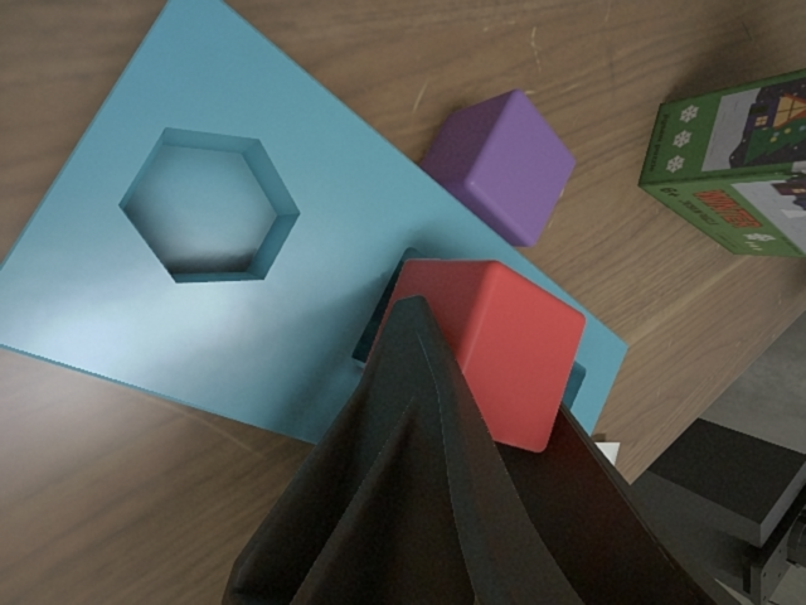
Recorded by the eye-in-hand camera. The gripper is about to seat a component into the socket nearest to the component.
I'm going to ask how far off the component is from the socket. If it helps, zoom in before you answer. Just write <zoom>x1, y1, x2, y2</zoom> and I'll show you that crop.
<zoom>290, 160, 630, 500</zoom>
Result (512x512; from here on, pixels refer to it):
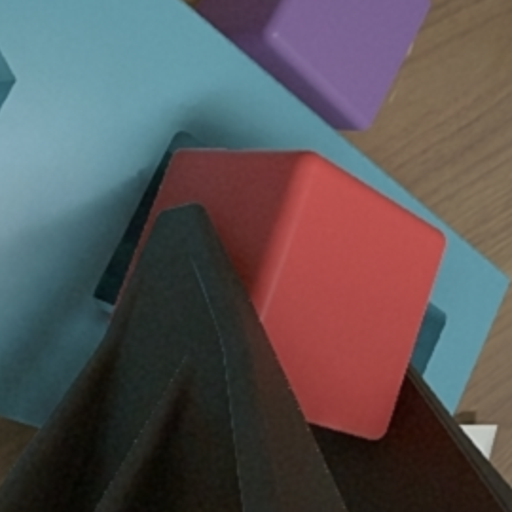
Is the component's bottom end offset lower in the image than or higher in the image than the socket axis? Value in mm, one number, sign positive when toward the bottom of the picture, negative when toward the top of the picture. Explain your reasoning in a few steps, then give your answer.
Leading end at (210, 266), socket at (204, 252)
Gap along the axis ≈ 3.8 mm
Pushed straight in, it lands at (200, 263)
Its miss has a component of 11.0 px toward the bottom of the picture
Scale that way ≈ 4.37 px/mm
Offset = 11.0 / 4.37 = 2.5 mm
Final answer: 2.5
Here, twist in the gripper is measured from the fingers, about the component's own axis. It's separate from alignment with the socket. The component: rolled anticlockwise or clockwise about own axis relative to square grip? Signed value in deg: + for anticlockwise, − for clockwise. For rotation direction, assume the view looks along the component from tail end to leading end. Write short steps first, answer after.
Across its leading end, its midline runs from (178, 353) to (241, 182)
Square in the fingers, that would run from (176, 353) to (243, 183)
So it's rolled about 2° anticlockwise
Final answer: 2
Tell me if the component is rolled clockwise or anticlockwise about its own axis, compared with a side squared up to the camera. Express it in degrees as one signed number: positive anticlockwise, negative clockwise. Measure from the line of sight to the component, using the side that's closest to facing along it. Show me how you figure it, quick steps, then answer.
Across its leading end, its midline runs from (178, 353) to (241, 182)
Square to the camera, that would run from (185, 355) to (234, 179)
So it's rolled about 6° clockwise
Final answer: -6
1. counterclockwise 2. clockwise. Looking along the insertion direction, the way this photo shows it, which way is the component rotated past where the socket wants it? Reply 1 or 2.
1
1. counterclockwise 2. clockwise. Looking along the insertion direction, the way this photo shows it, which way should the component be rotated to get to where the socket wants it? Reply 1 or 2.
2
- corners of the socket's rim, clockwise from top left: (178, 125), (300, 211), (227, 365), (88, 302)
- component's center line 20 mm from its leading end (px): (269, 283)
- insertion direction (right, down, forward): [-0.52, -0.15, 0.84]
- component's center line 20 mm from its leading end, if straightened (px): (268, 289)
